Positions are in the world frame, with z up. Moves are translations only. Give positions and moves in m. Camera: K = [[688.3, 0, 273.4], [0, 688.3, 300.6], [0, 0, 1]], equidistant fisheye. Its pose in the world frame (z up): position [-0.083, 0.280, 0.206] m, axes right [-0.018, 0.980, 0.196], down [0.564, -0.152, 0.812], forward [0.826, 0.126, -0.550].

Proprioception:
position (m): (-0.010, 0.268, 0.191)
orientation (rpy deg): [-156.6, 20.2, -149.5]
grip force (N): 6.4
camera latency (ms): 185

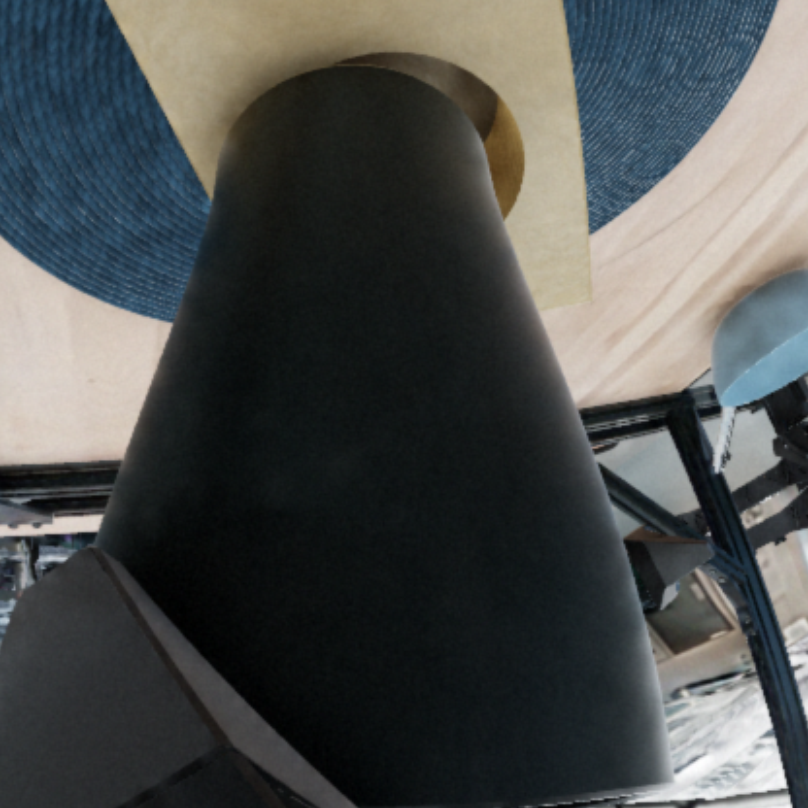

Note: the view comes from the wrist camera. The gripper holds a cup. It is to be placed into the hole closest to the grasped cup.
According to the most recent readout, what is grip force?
6.4 N
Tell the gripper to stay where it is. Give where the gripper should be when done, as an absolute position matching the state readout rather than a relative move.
(-0.010, 0.268, 0.191)
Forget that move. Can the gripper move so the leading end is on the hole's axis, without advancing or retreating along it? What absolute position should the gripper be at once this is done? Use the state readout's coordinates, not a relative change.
(-0.011, 0.277, 0.193)
